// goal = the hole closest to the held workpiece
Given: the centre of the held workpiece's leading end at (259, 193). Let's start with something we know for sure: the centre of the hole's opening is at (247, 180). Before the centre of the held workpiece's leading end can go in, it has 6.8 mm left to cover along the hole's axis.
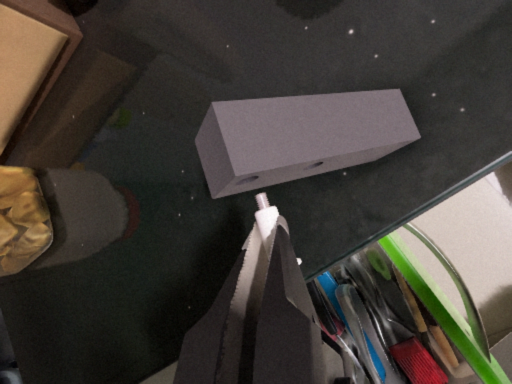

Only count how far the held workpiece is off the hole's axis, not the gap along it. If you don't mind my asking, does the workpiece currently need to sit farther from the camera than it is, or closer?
farther
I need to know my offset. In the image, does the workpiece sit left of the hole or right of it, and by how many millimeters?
Right of it, 3 mm
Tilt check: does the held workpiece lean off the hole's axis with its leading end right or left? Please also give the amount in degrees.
0°
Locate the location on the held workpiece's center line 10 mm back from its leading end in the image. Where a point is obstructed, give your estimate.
(270, 224)
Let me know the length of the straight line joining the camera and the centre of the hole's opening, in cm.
9.5 cm
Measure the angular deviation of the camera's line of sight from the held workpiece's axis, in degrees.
82°
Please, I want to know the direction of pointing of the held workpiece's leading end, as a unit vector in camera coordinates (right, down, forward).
[-0.31, -0.94, 0.14]
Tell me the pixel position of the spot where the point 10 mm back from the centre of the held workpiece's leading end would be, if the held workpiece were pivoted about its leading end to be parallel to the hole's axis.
(270, 224)
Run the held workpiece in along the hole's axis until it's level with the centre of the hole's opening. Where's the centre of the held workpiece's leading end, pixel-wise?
(253, 173)
